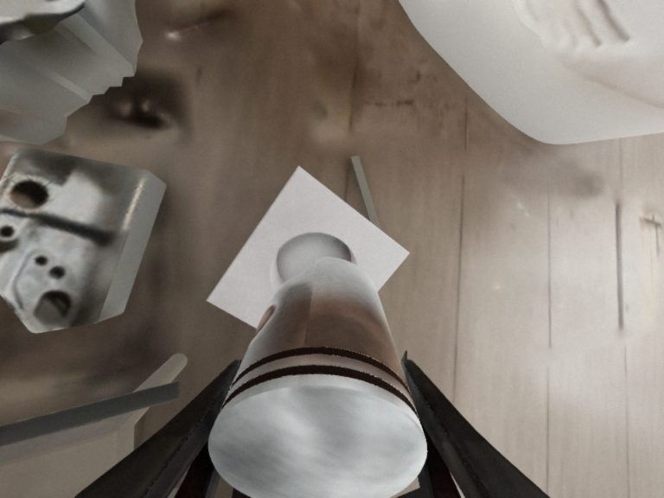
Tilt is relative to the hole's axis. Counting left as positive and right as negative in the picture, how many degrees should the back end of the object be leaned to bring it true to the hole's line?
-6°
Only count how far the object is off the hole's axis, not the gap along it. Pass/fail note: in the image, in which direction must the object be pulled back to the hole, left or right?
Left
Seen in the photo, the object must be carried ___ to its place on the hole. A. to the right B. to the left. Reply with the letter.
B
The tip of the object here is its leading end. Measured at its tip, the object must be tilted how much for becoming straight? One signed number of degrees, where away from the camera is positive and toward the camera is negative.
+8°
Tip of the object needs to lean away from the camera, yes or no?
Yes
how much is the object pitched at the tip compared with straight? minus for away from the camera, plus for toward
+8°
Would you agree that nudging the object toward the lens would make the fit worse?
No
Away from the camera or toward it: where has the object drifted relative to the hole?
Away from it
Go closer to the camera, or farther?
Closer.
